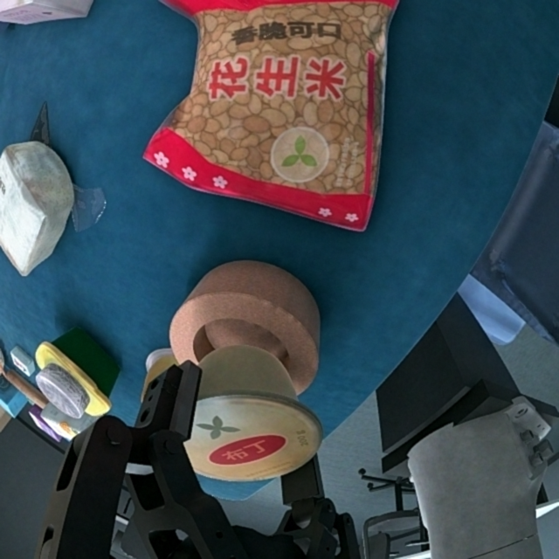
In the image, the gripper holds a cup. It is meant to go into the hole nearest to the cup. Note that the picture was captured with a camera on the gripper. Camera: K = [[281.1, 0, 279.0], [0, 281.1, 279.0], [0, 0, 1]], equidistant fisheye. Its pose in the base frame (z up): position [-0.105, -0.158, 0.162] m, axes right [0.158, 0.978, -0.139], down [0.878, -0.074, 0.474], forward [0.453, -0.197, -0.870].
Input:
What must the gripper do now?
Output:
Tilt the cup's rear end 12° left and 9° away from the camera, pivoting on its leading end. Shift the cup 0.4 cm left and 0.2 cm toward the camera. Then push it straight in.

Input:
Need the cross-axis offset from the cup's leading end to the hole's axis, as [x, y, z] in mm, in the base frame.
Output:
[-3.9, -2.8, 0.0]

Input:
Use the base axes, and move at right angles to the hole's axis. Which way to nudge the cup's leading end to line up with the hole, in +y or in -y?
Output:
-y

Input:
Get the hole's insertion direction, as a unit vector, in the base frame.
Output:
[0.00, 0.00, -1.00]

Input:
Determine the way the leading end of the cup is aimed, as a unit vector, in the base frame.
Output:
[0.05, -0.26, -0.96]

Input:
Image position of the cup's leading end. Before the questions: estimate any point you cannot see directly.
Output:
(240, 378)

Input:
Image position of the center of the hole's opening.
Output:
(239, 358)

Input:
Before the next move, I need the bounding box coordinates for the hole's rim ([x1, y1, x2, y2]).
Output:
[193, 318, 290, 390]

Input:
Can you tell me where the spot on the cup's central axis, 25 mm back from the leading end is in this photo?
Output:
(241, 409)

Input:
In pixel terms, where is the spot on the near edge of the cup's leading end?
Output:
(250, 344)

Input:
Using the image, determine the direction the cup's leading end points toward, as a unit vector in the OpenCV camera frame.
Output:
[-0.12, -0.40, 0.91]

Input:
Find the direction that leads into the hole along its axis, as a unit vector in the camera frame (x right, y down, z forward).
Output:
[0.14, -0.47, 0.87]

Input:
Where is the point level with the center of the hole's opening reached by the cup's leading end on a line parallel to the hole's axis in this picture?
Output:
(245, 363)

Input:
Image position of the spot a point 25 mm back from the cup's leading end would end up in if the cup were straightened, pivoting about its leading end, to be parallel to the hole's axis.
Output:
(229, 411)
